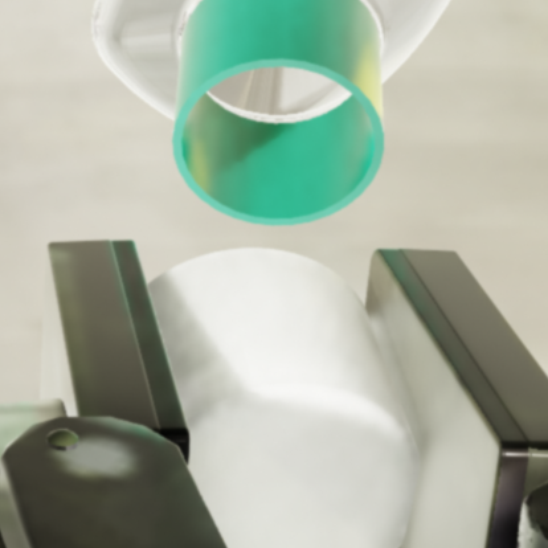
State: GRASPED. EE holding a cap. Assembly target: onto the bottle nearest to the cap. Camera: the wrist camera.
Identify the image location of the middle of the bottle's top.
[277, 145]
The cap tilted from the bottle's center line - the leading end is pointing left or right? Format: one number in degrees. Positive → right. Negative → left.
-11.2
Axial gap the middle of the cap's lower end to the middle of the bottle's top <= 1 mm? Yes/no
No
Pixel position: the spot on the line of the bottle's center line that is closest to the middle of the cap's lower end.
[270, 371]
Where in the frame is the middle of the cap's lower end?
[237, 359]
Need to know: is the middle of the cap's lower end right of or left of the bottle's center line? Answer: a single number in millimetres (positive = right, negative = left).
-2.8
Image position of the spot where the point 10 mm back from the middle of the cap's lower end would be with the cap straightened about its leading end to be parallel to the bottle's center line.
[233, 443]
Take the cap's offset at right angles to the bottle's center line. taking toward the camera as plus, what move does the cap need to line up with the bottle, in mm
-1.3 mm
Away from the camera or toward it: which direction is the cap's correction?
Away from the camera.
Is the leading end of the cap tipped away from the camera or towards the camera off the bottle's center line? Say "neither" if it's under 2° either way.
Away
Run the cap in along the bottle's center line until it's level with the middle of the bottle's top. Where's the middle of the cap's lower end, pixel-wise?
[247, 133]
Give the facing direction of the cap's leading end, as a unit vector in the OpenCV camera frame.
[-0.02, -0.54, 0.84]
